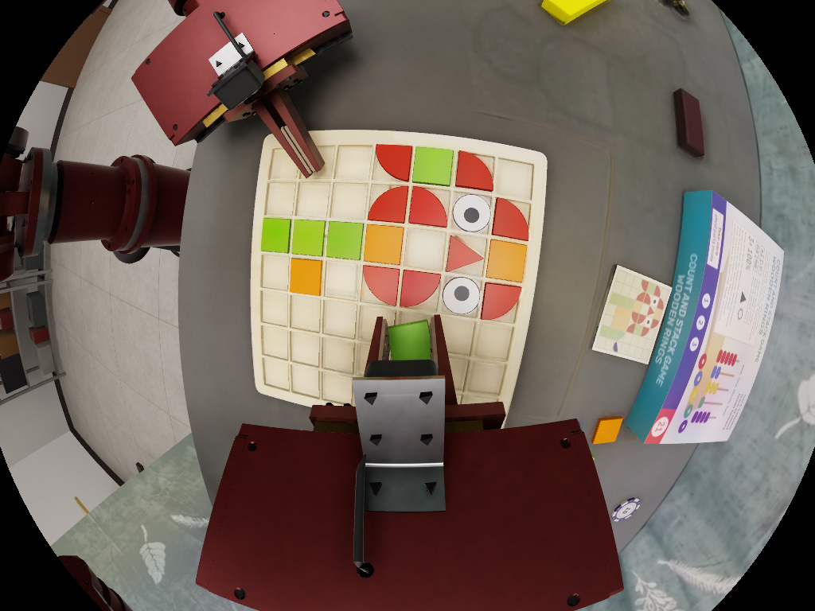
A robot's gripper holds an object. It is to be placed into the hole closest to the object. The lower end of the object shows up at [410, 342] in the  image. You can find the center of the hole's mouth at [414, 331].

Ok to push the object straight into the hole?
Not yet. Tilt the object's back end 4.5 degrees left, pivoting on its leading end. Turn it 18.1 degrees clockwise, as seen from its back end. Then slide it straight in.

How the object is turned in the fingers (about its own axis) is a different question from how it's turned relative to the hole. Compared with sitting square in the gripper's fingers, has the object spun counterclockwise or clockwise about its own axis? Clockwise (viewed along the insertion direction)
counterclockwise

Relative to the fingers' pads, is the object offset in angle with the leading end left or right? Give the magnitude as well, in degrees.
Unclear from this view: probably between 16.0 degrees left and 16.0 degrees right. A closer look or another angle would help.

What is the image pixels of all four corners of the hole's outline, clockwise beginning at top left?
[398, 310], [435, 316], [430, 352], [394, 346]

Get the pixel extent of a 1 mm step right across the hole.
1.4

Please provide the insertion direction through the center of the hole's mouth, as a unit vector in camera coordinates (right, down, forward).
[0.12, -0.19, 0.98]

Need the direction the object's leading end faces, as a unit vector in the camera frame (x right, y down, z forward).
[0.04, -0.19, 0.98]

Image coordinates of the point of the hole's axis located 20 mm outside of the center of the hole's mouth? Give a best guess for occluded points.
[411, 340]

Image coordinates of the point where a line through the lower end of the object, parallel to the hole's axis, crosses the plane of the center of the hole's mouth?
[414, 331]
